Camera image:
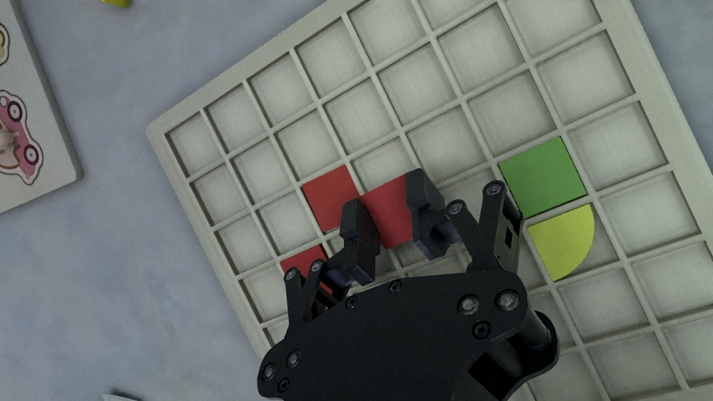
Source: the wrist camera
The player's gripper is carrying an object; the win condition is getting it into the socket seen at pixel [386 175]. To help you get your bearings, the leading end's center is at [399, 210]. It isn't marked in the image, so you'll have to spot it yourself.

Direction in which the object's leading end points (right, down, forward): [0.37, -0.22, 0.91]
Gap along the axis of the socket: 15 mm
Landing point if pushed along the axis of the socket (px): [406, 203]
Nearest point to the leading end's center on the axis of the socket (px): [378, 179]

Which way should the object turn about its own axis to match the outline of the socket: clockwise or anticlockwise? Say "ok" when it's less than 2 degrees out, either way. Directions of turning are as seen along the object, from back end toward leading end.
ok

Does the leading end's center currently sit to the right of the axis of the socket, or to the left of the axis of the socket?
Right

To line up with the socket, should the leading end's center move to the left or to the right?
Left

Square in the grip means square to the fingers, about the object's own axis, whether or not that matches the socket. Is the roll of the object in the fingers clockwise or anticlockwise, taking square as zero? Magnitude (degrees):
1 degree anticlockwise

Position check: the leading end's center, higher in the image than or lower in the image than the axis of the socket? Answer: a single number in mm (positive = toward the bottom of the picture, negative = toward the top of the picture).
13
